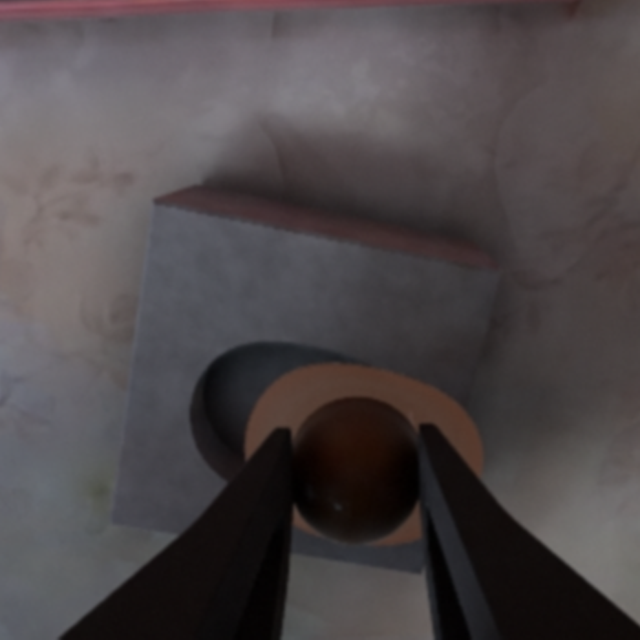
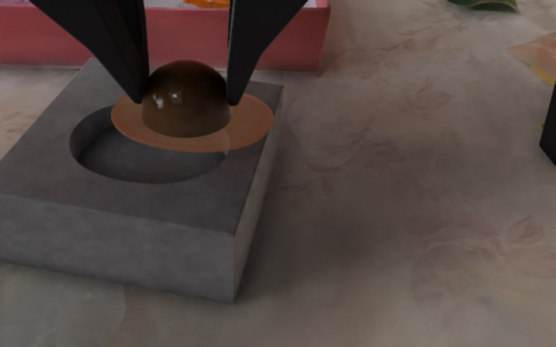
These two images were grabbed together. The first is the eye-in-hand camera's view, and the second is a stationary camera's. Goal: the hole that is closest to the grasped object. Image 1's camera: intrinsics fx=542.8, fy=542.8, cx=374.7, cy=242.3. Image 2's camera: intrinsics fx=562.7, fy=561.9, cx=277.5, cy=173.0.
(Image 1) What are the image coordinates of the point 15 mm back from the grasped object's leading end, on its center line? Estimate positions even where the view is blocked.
x=365, y=493
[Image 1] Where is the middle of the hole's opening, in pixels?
x=303, y=423
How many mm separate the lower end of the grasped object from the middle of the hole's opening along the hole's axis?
10 mm
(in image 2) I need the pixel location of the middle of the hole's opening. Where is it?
x=150, y=138
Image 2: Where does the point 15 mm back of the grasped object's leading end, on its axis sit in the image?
x=191, y=70
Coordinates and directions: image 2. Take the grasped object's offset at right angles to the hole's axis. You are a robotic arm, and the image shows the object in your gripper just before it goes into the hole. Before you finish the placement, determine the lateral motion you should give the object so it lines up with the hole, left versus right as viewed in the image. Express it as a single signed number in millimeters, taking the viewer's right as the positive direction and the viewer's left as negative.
-14 mm
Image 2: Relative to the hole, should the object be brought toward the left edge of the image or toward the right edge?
It should be brought toward the left edge.
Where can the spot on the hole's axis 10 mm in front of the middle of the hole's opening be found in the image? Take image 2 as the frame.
x=148, y=113
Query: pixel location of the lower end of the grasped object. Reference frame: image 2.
x=193, y=114
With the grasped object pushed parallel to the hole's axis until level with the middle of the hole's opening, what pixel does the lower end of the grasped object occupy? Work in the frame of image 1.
x=364, y=424
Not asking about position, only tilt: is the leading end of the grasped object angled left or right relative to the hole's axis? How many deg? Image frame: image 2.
left, 0.5°
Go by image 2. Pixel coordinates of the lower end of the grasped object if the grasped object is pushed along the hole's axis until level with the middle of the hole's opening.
x=194, y=141
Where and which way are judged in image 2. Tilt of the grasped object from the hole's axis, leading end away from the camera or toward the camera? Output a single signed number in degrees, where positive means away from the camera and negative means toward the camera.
-4.5
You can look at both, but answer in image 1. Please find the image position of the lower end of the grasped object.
x=365, y=451
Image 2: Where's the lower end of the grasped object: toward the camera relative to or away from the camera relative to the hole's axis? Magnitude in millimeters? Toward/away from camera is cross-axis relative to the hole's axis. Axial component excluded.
toward, 3 mm
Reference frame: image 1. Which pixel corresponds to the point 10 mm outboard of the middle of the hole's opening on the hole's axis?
x=298, y=449
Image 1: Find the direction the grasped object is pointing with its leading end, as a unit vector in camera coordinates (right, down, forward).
[-0.02, -0.13, 0.99]
